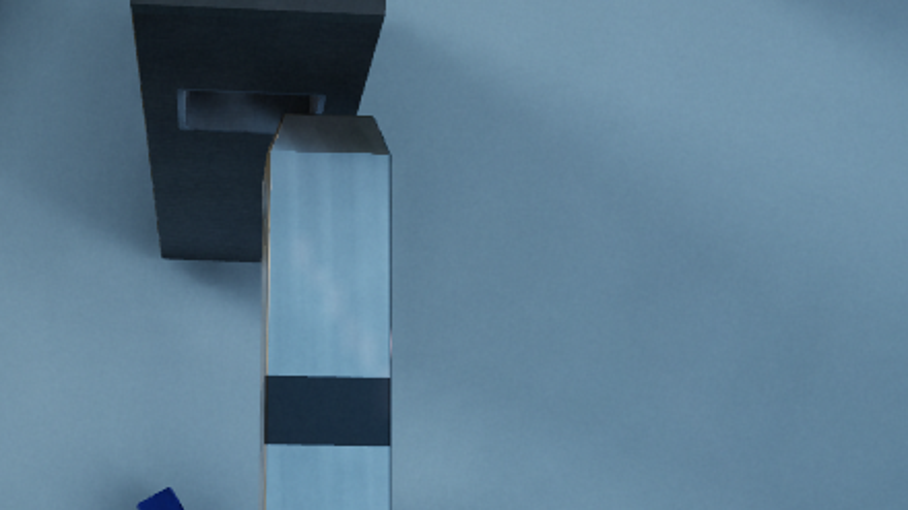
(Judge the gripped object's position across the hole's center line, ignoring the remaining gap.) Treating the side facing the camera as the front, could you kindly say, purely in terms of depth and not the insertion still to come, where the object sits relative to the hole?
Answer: In front of it
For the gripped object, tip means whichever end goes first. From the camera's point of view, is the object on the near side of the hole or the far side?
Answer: The near side.
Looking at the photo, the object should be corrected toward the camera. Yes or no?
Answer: No
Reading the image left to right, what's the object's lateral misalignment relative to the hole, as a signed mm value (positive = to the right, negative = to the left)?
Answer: +7.2 mm
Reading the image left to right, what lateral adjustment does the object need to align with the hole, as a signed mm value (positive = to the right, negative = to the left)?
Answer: -7.2 mm
